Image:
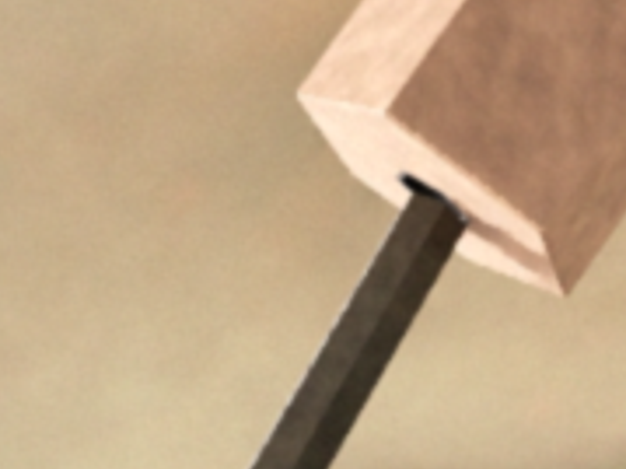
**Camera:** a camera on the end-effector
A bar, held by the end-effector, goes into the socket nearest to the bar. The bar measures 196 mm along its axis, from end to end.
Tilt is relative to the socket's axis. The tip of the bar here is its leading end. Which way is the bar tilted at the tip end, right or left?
Left
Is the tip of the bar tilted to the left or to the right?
The tip is tilted to the left.
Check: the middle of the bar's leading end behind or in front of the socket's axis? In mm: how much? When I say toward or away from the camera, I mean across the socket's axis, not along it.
Unclear from this view: somewhere between 4.0 mm in front and 6.0 mm behind. I'd look again from closer, or from another side.
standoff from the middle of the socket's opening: 1.9 mm
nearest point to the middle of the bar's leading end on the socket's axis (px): (425, 210)
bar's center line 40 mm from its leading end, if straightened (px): (271, 446)
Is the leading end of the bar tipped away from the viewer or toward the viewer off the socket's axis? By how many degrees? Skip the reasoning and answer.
away, 9°
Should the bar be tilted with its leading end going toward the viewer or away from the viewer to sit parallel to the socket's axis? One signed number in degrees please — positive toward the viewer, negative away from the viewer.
9
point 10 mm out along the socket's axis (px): (392, 255)
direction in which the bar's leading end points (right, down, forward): [0.49, -0.85, 0.18]
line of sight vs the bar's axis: 69°
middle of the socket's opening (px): (433, 199)
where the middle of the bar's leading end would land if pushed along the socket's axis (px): (444, 202)
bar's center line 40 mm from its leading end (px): (292, 460)
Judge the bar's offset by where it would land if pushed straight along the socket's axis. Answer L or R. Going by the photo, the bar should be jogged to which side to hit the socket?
L
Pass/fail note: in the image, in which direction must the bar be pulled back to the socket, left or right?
Left
